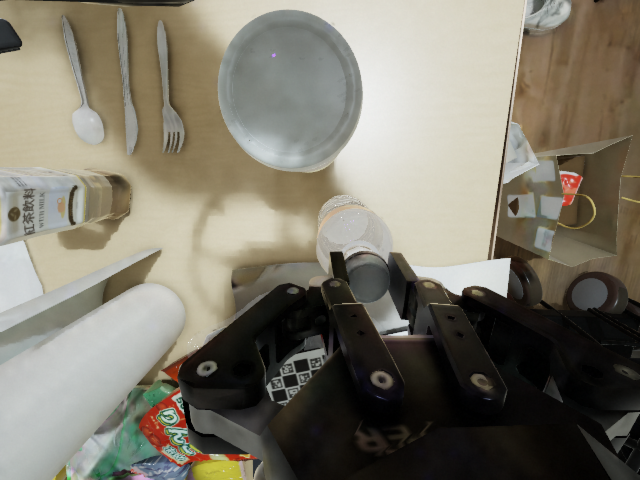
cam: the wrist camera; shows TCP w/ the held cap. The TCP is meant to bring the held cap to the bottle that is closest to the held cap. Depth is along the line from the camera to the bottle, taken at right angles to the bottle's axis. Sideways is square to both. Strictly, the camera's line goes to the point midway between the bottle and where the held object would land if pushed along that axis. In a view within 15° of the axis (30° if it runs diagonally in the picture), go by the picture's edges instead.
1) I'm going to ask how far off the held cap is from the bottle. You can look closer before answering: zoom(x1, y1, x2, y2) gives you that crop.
zoom(300, 200, 420, 320)
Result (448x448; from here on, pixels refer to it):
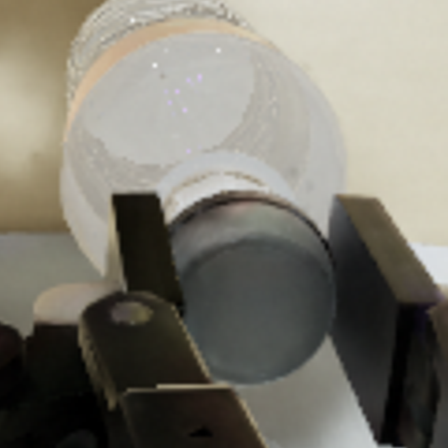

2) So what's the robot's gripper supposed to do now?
Tilt the held cap's rear end 6.1° to the near side, pivoting on its leading end. Shift the held cap 5.0 mm to the far side. Then slide it straight on.

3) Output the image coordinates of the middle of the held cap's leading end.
x=238, y=278

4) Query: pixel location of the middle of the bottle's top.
x=227, y=245

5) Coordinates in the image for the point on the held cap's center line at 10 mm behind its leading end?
x=249, y=307

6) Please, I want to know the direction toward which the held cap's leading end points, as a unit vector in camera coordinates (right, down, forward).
[-0.02, -0.32, 0.95]

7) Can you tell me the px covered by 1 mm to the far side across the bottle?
5.1

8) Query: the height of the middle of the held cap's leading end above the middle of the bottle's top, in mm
30.5

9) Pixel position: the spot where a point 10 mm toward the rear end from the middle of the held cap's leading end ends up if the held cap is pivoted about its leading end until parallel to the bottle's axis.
x=247, y=301

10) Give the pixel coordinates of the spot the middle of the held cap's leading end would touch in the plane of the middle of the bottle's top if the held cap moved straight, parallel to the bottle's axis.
x=216, y=222
